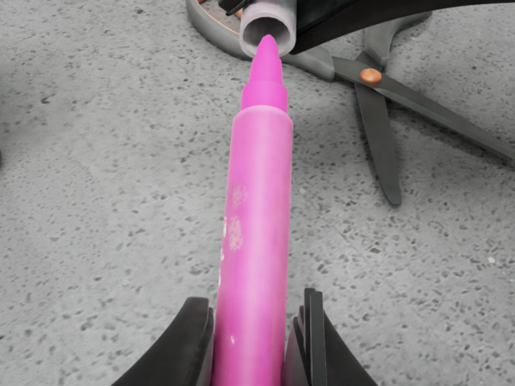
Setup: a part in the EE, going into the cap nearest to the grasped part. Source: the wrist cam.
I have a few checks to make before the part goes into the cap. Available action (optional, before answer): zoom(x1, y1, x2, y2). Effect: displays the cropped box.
zoom(190, 0, 330, 140)
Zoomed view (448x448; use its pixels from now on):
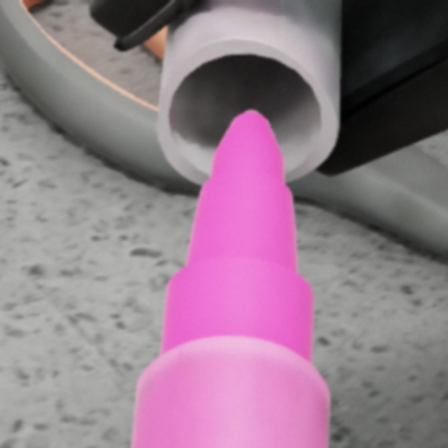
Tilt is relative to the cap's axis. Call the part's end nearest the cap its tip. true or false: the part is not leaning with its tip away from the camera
true
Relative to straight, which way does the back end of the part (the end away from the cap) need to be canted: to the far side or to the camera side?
Camera side
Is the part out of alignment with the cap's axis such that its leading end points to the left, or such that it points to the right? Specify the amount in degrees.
0 degrees
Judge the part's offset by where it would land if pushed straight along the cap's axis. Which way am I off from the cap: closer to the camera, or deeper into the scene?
Closer to the camera.
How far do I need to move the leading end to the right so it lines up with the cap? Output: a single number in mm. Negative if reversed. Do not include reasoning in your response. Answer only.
-0.5
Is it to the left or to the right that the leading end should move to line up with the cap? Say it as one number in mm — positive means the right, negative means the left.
-0.5
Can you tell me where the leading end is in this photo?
(251, 114)
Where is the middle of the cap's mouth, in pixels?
(245, 120)
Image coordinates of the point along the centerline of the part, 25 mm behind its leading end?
(234, 385)
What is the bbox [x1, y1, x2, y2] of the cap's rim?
[169, 53, 320, 182]
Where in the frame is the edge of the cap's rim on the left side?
(168, 115)
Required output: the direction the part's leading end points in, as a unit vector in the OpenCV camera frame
[0.06, -0.93, 0.37]
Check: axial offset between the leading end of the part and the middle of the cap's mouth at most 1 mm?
yes
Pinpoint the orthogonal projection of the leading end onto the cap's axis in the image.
(244, 123)
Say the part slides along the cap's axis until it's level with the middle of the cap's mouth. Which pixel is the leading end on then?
(251, 111)
